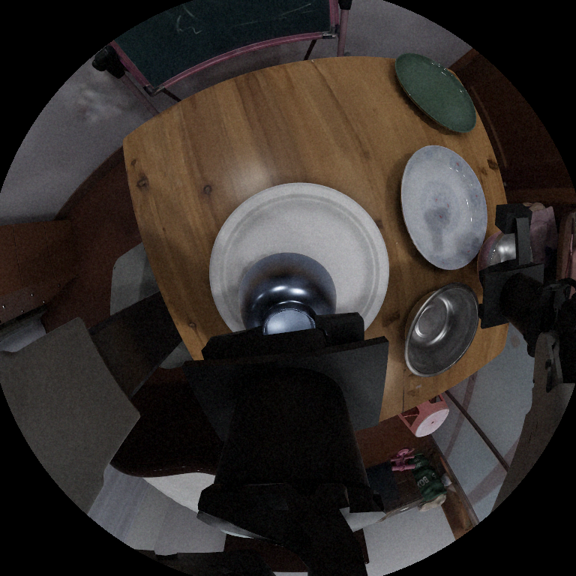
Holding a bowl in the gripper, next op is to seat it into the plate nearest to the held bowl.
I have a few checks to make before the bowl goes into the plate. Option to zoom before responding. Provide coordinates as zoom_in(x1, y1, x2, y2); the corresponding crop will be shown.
zoom_in(160, 110, 480, 430)
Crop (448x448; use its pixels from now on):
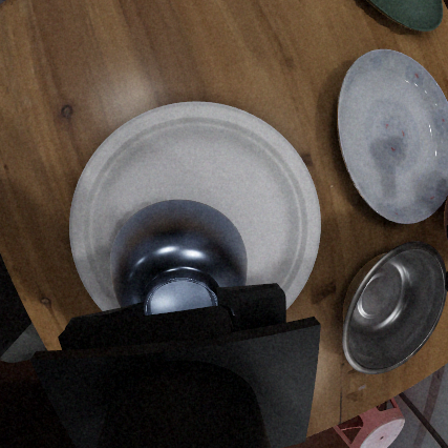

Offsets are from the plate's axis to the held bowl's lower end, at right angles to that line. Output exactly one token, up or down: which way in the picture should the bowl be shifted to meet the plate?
up

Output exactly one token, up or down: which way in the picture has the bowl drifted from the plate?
down

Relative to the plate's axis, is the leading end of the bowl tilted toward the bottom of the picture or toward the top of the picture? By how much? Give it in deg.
12 degrees up

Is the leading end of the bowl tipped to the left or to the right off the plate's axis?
Left
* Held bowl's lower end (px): [178, 264]
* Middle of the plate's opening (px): [198, 236]
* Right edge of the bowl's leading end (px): [245, 263]
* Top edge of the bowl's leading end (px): [179, 198]
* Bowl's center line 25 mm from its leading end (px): [179, 281]
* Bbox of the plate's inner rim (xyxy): [83, 118, 307, 338]
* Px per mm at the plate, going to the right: 1.1

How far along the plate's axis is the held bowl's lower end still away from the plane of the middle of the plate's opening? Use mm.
Unclear from nearly end-on: about 6 to 33 mm. A look from the side would settle it.
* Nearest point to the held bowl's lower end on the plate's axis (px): [200, 240]
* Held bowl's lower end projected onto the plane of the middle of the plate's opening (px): [178, 259]
